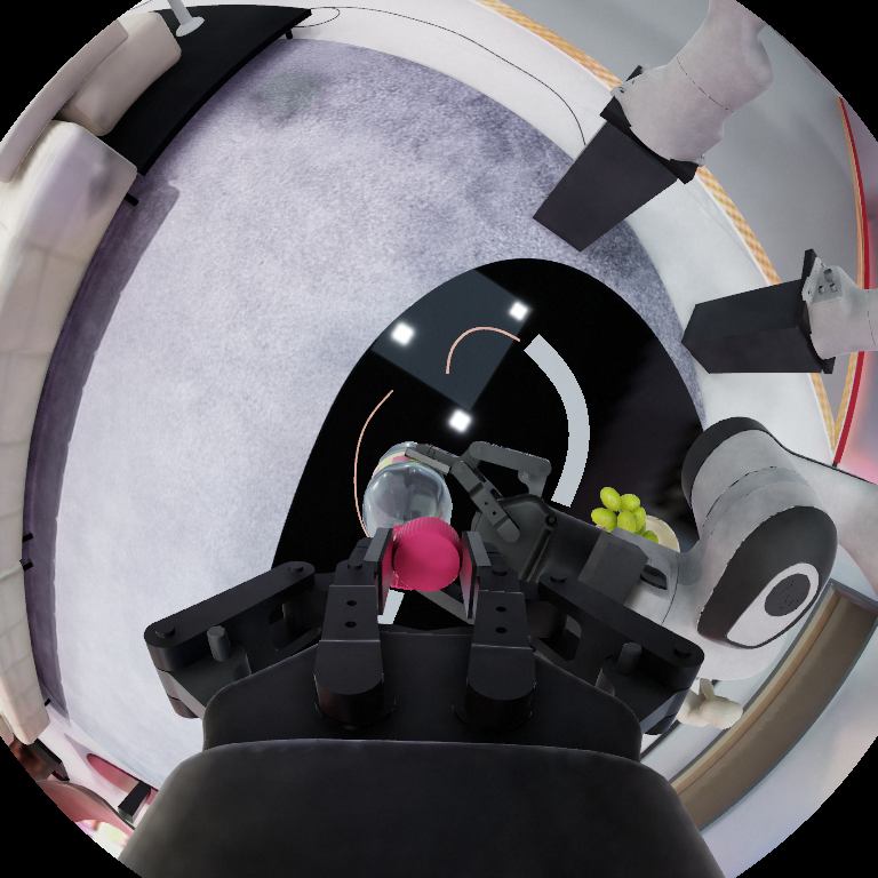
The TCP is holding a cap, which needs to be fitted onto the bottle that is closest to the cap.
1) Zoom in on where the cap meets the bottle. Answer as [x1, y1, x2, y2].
[350, 440, 530, 620]
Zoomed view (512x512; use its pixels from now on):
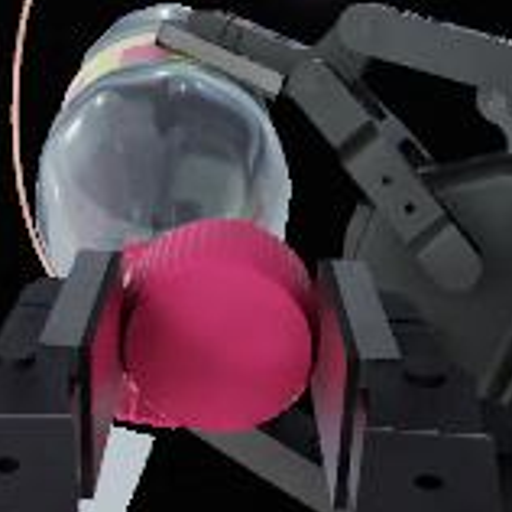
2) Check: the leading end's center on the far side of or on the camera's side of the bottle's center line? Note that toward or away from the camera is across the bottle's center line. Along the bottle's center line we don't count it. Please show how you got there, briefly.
Leading end at (219, 308), bottle at (158, 366)
Gap along the axis ≈ 3.9 mm
Pushed straight on, it lands at (218, 298)
Its miss has a component of 64.8 px towards the camera
Scale that way ≈ 5.44 px/mm
Offset = 64.8 / 5.44 = 11.9 mm
So: Camera's side
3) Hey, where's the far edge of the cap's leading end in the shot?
(223, 392)
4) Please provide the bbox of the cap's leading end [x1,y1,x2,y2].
[124, 218, 314, 391]
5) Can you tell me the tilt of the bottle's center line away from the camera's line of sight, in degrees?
28°
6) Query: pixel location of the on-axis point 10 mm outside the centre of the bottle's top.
(158, 395)
